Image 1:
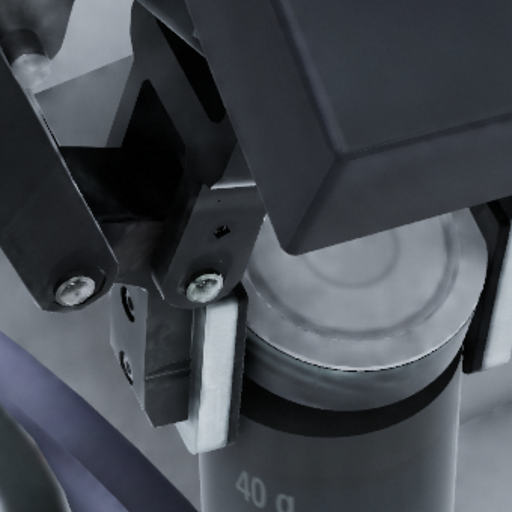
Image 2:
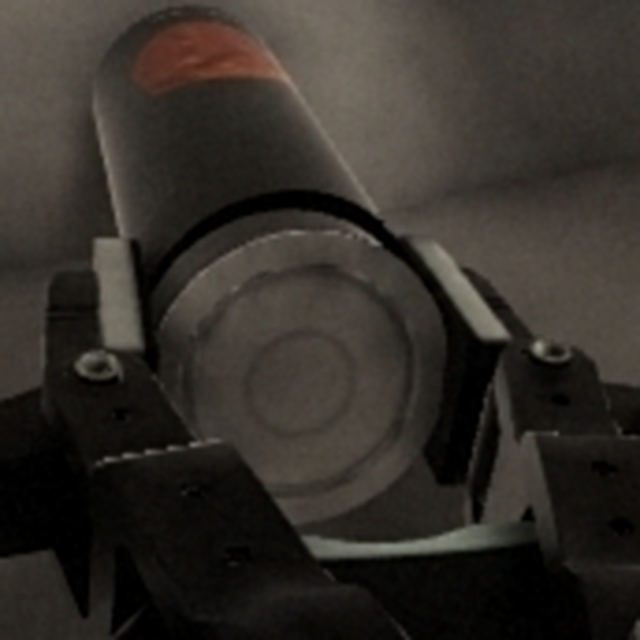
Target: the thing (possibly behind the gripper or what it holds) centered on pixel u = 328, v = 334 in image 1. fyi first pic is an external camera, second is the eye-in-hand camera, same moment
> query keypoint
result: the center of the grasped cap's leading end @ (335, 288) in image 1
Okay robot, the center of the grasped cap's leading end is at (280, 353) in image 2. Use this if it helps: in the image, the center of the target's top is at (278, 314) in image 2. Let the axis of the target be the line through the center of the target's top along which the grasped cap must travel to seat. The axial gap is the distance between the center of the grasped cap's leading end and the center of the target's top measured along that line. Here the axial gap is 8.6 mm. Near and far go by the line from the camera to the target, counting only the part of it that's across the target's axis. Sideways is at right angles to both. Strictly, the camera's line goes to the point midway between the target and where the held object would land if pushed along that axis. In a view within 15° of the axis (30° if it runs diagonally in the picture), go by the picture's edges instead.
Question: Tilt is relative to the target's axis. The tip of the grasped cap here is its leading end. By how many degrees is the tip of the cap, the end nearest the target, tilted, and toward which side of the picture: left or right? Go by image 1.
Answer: 8° to the left
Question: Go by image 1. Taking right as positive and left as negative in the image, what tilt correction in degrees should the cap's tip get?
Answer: 8°
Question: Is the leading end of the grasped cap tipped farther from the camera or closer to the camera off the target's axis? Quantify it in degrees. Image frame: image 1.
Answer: 14° farther
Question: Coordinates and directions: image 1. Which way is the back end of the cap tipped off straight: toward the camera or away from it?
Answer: The back end is tipped toward the camera.
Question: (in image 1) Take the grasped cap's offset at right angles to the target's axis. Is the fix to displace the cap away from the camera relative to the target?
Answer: No
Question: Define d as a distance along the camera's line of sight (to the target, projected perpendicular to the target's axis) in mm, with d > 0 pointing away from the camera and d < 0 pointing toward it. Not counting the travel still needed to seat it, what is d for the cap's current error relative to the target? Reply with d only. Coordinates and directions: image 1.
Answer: 1.3
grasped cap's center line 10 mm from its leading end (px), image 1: (345, 253)
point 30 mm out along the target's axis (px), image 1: (328, 188)
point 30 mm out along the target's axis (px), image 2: (330, 445)
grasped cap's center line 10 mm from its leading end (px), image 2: (296, 377)
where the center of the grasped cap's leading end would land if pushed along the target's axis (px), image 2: (267, 319)
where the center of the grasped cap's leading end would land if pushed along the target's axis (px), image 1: (335, 328)
